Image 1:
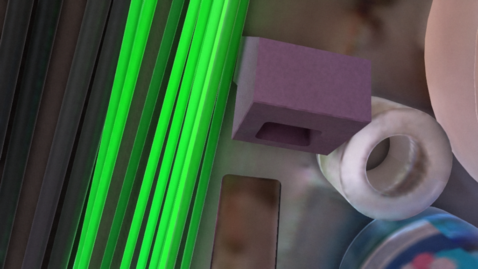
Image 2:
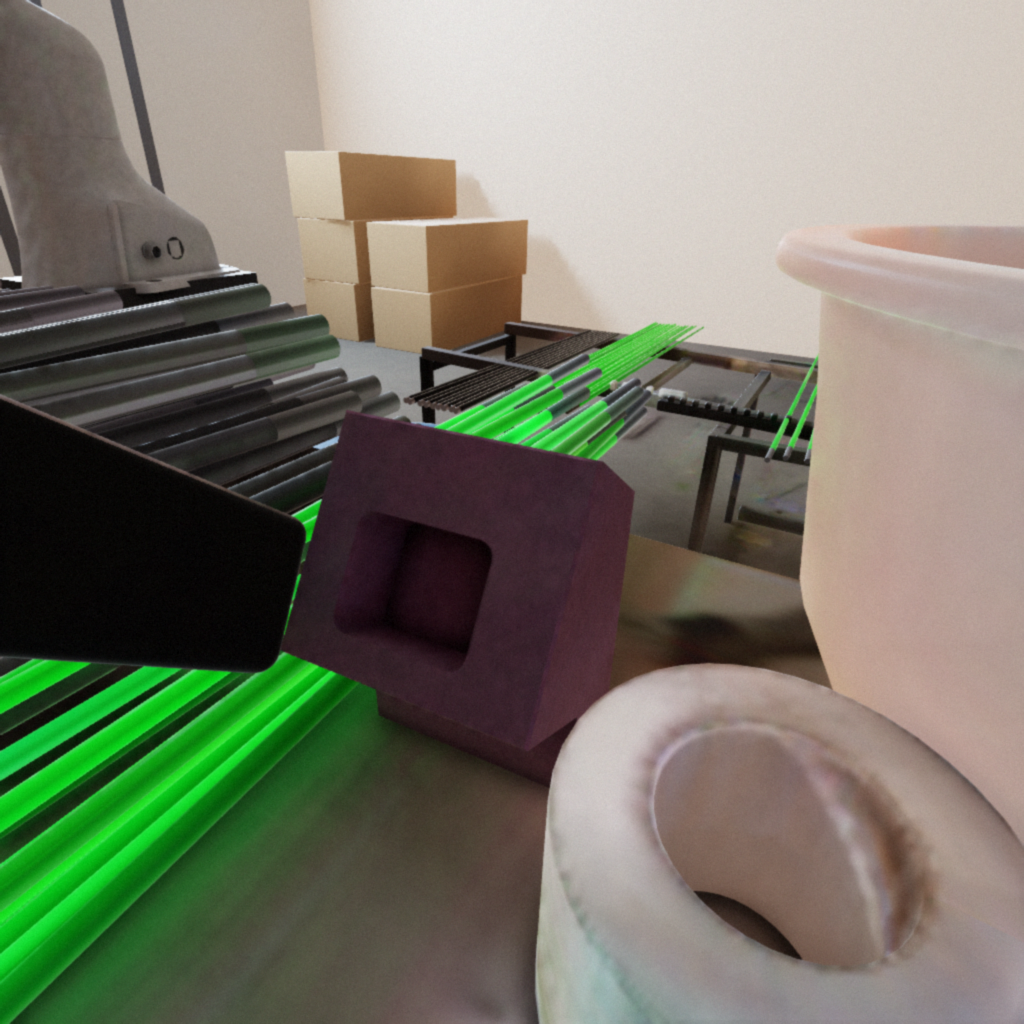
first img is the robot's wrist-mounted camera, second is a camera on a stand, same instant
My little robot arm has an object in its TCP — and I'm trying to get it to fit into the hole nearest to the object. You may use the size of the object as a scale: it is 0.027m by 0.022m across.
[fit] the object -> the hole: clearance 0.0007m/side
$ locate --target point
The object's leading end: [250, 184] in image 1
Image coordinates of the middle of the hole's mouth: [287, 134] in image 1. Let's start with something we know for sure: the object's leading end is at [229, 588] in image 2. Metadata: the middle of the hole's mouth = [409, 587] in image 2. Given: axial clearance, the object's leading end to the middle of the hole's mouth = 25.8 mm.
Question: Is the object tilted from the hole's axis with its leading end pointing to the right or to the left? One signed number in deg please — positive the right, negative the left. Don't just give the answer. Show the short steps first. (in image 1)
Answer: Leading end at [250, 184]
30 mm back along its center line: [244, 247]
If it were straight, that would be at [244, 249]
The difference has a component of 0.3 px to the right
At about 2.29 px/mm, that's 0.3 / 2.29 = 0.1 mm
Its tail end leans asin(0.1 / 30) = 0° that way
Answer: 0
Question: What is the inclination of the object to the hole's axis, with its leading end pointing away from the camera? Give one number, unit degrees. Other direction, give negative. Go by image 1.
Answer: +9
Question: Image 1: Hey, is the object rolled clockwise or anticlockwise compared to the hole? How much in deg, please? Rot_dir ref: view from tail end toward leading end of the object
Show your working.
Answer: Across its leading end, its midline runs from [223, 181] to [278, 187]
Matched to the hole, that would run from [223, 179] to [277, 189]
So it's rolled about 10° anticlockwise
Answer: anticlockwise, 10°
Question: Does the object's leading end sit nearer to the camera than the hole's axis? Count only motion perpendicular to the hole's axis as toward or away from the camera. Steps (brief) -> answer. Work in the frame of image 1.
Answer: Image 1: leading end at [250, 184], hole at [287, 134]
Image 2: leading end at [229, 588], hole at [409, 587]
Let g be the gap along the axis, d the offset away from image 1's camera, and s the offset to the right in image 1
s ≈ -15.4 mm
In image 1 it looks 24.1 mm out along the axis: 0.93 g + 0.37 d + 0.01 s = 24.1
In image 2 it looks 0.9 mm across the axis (down is positive): 1.0 d = 0.9
Solving: g = 25.7 mm, d = 0.9 mm
Answer: no
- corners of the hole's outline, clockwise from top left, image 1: [265, 120], [324, 131], [307, 147], [253, 137]
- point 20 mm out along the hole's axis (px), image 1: [285, 174]
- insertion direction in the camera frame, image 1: [0.10, -0.93, 0.36]
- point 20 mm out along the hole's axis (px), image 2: [340, 585]
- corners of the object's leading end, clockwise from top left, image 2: [184, 516], [316, 524], [281, 673], [146, 649]
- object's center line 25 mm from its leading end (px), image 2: [61, 550]
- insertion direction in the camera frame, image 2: [0.36, 0.13, 0.93]
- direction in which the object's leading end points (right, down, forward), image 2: [0.34, 0.28, 0.90]
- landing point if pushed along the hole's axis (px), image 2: [336, 590]
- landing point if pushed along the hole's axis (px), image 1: [255, 132]
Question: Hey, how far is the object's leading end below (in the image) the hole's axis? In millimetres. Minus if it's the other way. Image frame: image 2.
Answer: +0.8
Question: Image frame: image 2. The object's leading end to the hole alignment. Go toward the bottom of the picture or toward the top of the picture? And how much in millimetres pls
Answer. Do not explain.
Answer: up, 0.8 mm
